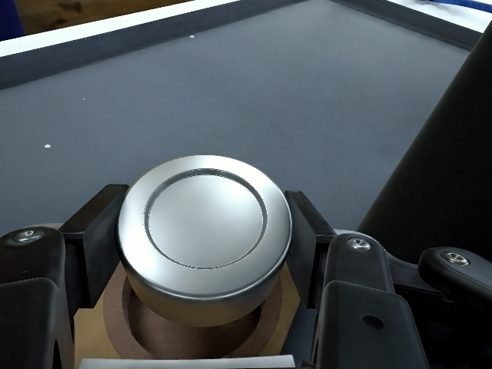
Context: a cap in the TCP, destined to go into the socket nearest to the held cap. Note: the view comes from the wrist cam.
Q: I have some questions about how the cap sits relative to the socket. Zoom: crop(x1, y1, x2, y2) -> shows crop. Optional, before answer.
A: crop(70, 119, 320, 369)
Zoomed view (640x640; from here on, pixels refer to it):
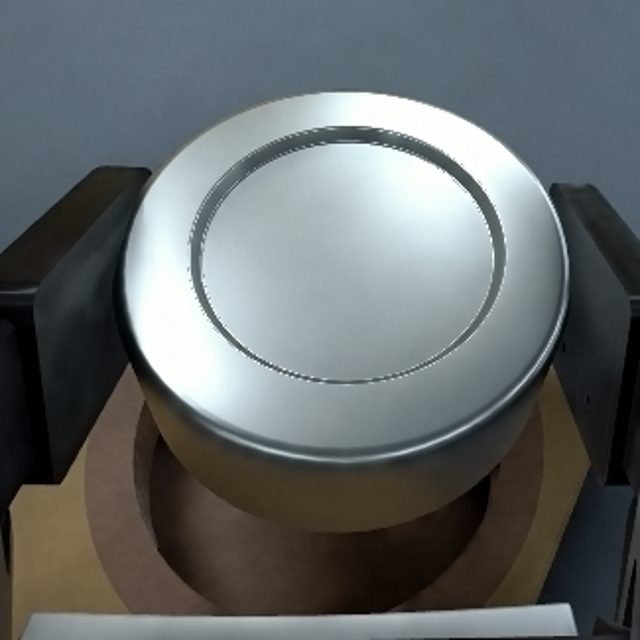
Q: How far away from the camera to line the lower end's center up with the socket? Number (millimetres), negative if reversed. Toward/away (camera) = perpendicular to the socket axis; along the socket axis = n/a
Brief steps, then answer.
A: Lower end at [349, 328], socket at [324, 423]
Gap along the axis ≈ 22.1 mm
Pushed straight in, it lands at [349, 397]
Its miss has a component of 24.9 px away from the camera
Scale that way ≈ 5.8 px/mm
Offset = 24.9 / 5.8 = 4.3 mm
So: -4.3
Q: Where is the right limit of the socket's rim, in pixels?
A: [500, 412]
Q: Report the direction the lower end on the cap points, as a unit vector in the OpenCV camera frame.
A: [-0.11, 0.66, 0.74]
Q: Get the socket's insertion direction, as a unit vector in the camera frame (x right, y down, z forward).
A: [-0.10, 0.67, 0.73]
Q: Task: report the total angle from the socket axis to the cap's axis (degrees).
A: 1
